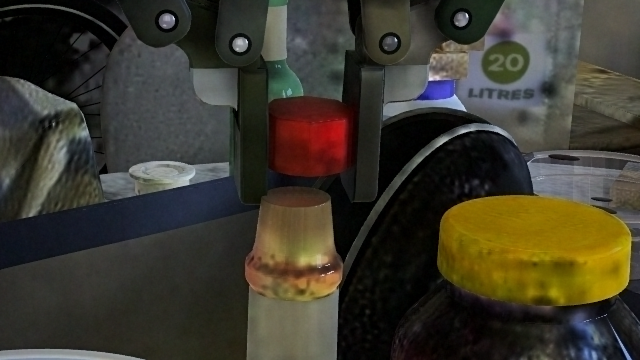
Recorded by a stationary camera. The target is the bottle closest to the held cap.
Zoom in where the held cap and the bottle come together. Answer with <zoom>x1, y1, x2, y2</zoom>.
<zoom>220, 50, 410, 240</zoom>
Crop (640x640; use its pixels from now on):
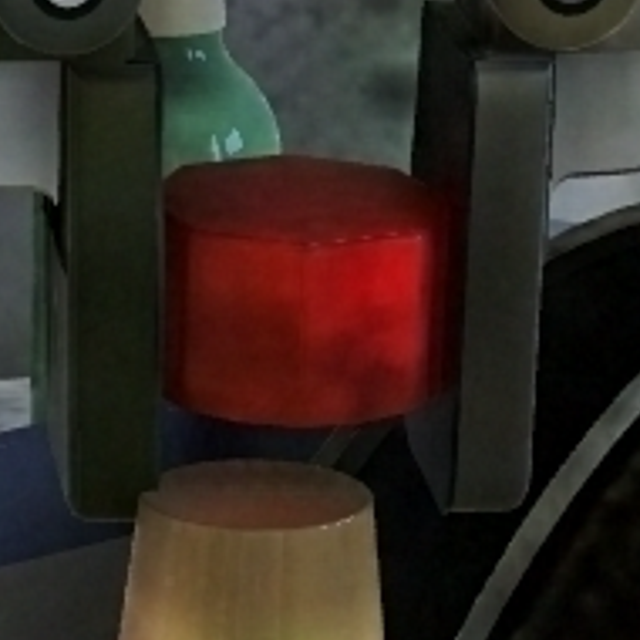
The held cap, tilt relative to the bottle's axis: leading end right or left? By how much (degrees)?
left, 1°
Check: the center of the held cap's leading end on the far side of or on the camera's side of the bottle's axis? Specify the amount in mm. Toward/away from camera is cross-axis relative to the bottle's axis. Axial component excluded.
far side, 9.2 mm
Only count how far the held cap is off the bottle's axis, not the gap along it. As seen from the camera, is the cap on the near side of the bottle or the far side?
far
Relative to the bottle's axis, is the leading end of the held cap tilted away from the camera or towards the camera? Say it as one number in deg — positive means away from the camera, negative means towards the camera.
3
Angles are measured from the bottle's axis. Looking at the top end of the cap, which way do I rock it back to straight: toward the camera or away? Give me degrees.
Away from the camera, 3°
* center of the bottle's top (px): (256, 493)
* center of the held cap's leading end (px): (290, 373)
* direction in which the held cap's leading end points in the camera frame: [-0.04, 0.94, 0.34]
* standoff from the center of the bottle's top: 7.0 mm
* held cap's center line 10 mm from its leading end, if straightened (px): (293, 251)
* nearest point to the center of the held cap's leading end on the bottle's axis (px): (258, 406)
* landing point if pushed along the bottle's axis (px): (288, 458)
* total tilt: 3°
